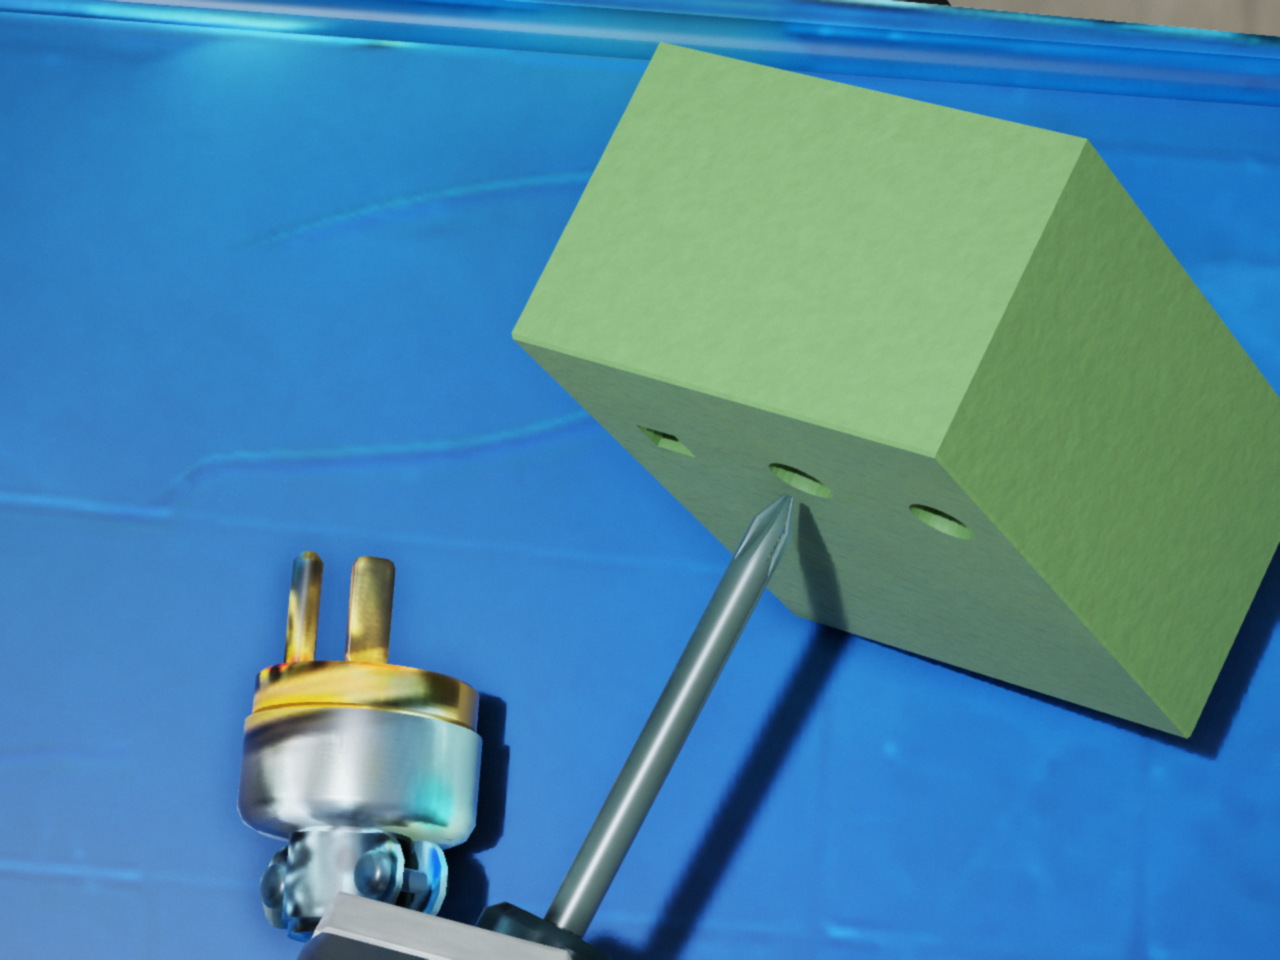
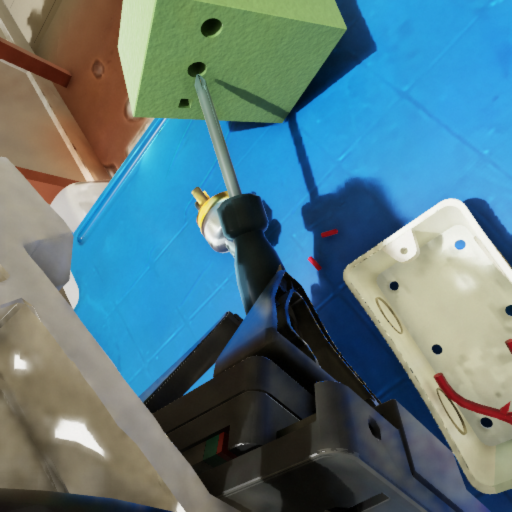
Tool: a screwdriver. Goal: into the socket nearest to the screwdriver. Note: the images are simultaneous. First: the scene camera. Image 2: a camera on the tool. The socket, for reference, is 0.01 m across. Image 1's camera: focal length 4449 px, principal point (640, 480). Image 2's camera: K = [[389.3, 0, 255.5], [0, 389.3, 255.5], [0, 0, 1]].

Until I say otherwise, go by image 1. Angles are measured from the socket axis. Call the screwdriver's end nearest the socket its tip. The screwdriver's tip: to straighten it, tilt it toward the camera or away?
Away, by 6°.
